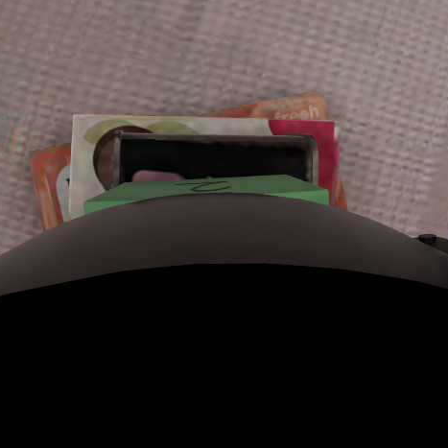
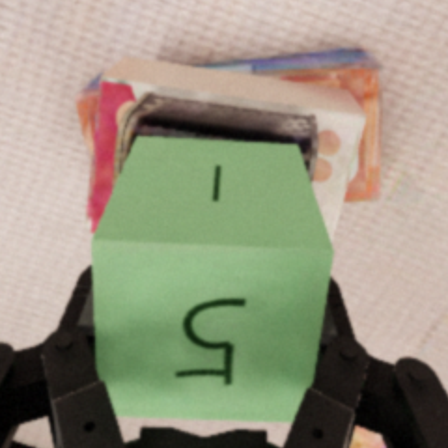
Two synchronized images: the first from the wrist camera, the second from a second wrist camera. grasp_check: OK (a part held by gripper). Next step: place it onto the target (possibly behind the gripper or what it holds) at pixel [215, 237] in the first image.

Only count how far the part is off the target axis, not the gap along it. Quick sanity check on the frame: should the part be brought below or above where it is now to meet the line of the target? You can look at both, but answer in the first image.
Above

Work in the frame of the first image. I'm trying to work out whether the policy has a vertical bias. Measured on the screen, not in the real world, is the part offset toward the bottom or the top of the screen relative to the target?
Bottom

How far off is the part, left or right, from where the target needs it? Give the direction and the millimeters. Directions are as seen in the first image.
2.8 mm left

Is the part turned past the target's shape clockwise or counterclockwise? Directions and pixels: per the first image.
counterclockwise

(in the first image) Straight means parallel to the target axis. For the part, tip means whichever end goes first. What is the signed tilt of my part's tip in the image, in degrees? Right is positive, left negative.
3°

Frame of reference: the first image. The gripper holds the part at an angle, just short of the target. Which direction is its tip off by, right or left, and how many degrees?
Right, 3 degrees
